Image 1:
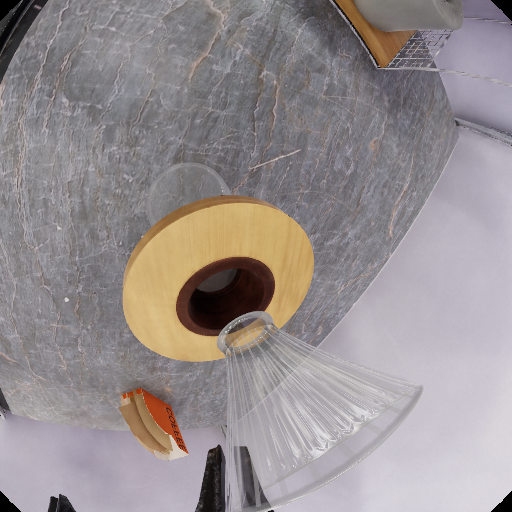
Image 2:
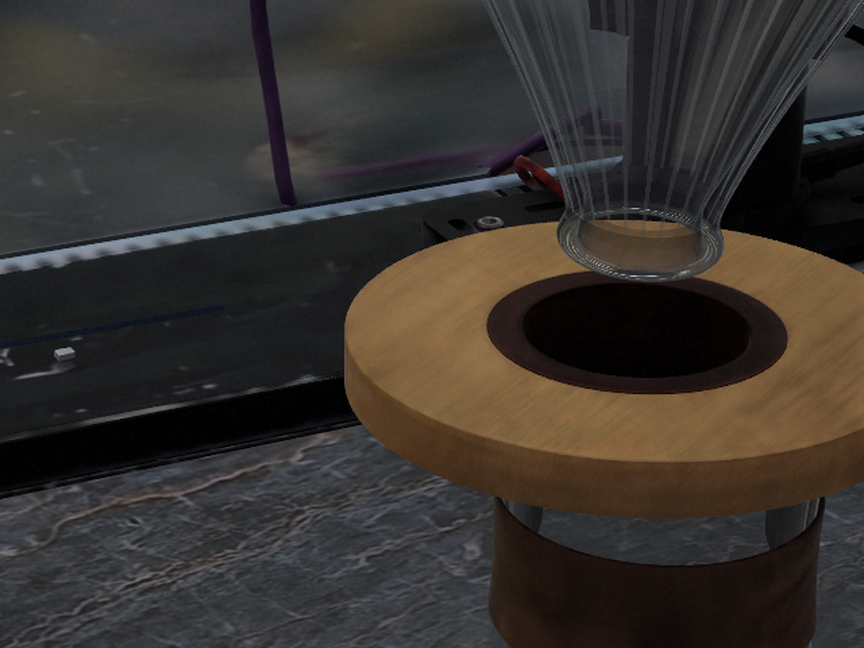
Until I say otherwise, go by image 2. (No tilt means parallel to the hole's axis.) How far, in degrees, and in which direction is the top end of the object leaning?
3° to the right
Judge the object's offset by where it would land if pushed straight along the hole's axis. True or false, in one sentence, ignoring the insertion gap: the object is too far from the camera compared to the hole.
False, it is not too far from the camera.
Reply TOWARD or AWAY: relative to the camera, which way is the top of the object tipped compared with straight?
TOWARD
